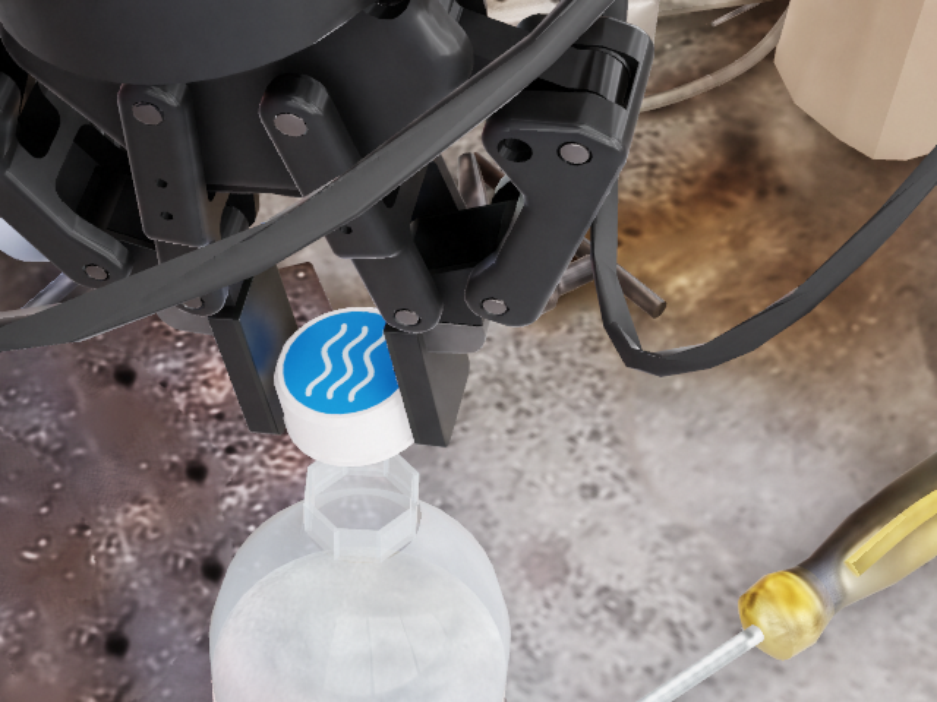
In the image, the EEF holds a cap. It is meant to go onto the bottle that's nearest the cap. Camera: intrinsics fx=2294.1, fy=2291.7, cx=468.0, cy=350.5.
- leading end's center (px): [360, 404]
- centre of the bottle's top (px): [361, 488]
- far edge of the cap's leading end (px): [359, 344]
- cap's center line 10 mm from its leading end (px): [350, 374]
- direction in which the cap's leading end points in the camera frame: [0.15, 0.62, 0.77]
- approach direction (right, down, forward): [-0.03, 0.63, 0.78]
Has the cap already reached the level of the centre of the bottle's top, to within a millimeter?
no
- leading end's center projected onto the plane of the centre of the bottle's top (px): [360, 500]
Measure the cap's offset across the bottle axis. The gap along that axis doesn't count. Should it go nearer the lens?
No
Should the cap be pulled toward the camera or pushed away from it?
pushed
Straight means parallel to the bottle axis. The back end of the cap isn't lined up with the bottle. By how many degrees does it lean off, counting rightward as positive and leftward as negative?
-11°
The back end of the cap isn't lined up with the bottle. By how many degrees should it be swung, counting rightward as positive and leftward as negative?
+11°
